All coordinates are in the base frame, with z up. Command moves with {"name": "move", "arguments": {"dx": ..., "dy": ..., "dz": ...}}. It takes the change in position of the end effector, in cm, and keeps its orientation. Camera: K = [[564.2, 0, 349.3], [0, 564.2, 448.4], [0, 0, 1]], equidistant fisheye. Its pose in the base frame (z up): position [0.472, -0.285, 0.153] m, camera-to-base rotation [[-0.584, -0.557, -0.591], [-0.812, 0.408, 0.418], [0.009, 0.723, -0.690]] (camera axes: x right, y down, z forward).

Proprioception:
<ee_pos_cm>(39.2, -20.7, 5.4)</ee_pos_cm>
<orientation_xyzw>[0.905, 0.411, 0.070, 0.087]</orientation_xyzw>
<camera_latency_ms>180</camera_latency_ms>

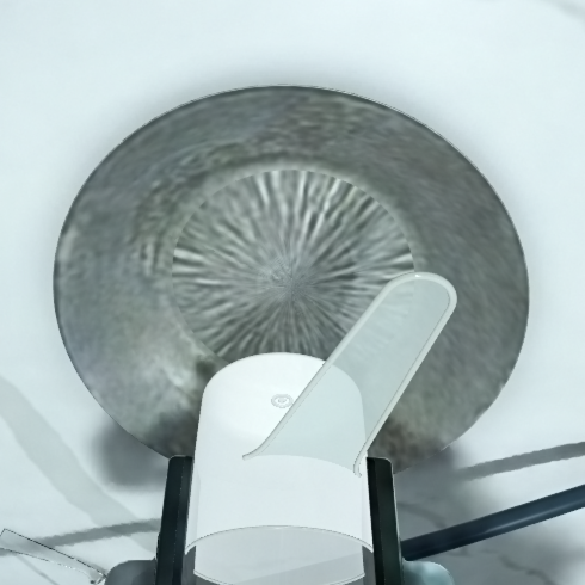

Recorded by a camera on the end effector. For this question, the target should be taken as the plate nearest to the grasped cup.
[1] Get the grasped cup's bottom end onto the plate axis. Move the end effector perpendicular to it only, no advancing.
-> {"name": "move", "arguments": {"dx": 1.4, "dy": -1.2, "dz": 0.0}}
